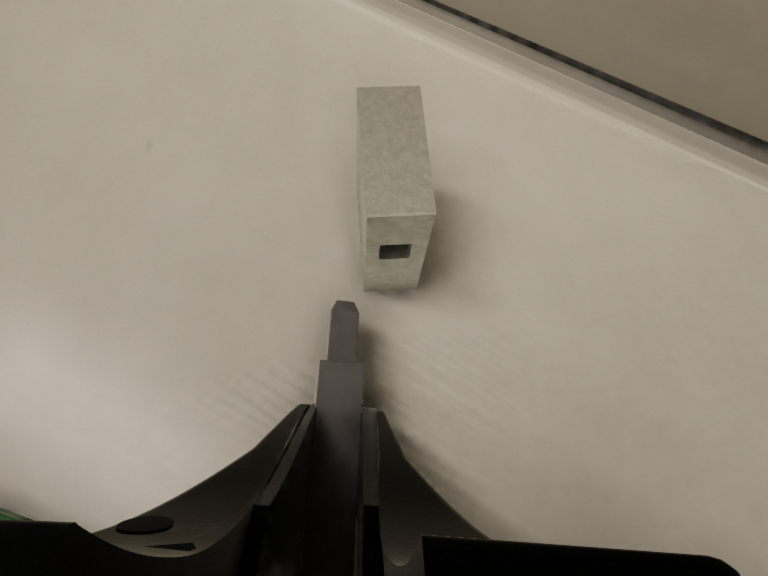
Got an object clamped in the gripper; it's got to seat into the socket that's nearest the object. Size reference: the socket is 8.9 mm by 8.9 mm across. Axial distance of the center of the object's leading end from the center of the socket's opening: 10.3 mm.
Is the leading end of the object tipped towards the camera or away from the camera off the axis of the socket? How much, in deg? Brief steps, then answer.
If it were straight, the object would be seen about 69° from end-on
It's seen about 63° from end-on
Its tail end leans 69 - 63 = 6° towards the camera, so its leading end points away from the camera
Answer: away, 6 degrees

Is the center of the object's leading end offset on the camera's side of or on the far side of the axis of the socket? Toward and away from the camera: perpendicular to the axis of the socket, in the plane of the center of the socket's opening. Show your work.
Leading end at (344, 304), socket at (394, 251)
Gap along the axis ≈ 10.3 mm
Pushed straight in, it lands at (342, 272)
Its miss has a component of 16.7 px away from the camera
Scale that way ≈ 1.47 px/mm
Offset = 16.7 / 1.47 = 11.4 mm
Answer: far side

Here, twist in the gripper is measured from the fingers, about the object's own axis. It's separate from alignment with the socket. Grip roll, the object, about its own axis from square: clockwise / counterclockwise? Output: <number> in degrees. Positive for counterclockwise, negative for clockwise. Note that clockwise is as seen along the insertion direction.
-8

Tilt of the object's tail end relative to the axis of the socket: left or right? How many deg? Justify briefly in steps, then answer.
Leading end at (344, 304)
50 mm back along its center line: (331, 482)
If it were straight, that would be at (354, 484)
The difference has a component of 21.2 px left
At about 3.94 px/mm, that's 21.2 / 3.94 = 5.4 mm
Its tail end leans asin(5.4 / 50) = 6° that way, so its leading end points right
Answer: left, 6 degrees

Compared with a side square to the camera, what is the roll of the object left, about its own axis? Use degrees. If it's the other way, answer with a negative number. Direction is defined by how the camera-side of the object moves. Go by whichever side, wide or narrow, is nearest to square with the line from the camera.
-5

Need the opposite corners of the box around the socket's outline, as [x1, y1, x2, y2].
[378, 243, 411, 259]

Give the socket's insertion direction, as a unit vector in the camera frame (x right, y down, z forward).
[-0.08, -0.92, 0.38]

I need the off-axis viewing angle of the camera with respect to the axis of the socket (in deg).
64 degrees

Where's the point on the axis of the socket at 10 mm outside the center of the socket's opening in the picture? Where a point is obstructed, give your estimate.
(397, 284)

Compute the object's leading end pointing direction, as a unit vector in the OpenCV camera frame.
[0.03, -0.88, 0.48]
